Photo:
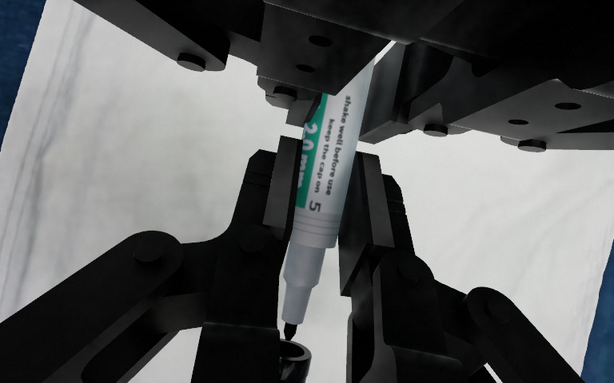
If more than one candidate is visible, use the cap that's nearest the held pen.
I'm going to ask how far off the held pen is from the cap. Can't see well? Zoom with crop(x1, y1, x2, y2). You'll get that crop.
crop(210, 233, 360, 383)
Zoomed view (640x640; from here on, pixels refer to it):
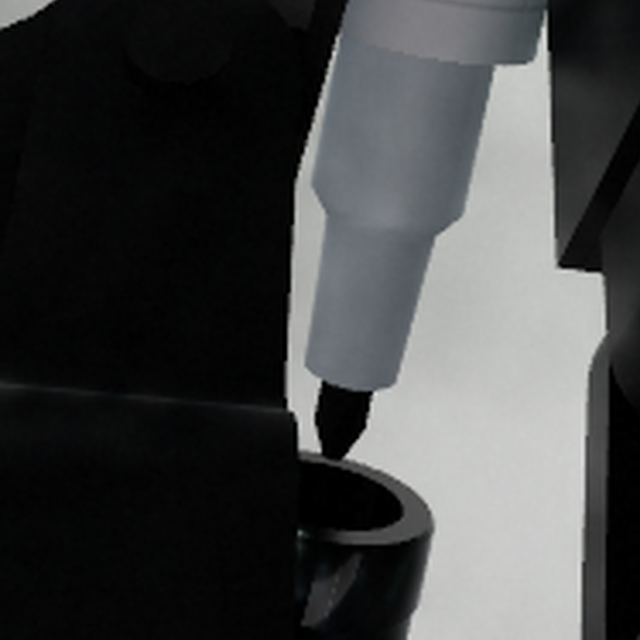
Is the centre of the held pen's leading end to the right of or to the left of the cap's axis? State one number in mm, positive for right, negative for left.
0
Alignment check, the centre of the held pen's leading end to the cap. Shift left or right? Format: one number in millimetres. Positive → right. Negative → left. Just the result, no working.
0
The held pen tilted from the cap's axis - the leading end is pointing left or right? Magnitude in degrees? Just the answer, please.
0 deg
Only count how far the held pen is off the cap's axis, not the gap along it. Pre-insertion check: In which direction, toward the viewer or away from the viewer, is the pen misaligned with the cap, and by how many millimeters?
Away from the viewer, 2 mm
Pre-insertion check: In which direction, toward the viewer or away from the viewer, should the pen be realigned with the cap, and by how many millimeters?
Toward the viewer, 2 mm
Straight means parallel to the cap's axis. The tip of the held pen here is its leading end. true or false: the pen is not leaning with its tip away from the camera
false
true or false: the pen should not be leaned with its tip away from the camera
true
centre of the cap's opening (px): (323, 494)
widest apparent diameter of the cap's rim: 163 px
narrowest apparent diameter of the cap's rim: 63 px
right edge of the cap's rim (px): (404, 512)
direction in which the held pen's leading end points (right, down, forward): [-0.20, 0.98, 0.07]
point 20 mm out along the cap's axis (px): (381, 216)
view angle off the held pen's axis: 65 deg
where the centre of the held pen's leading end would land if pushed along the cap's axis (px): (326, 485)
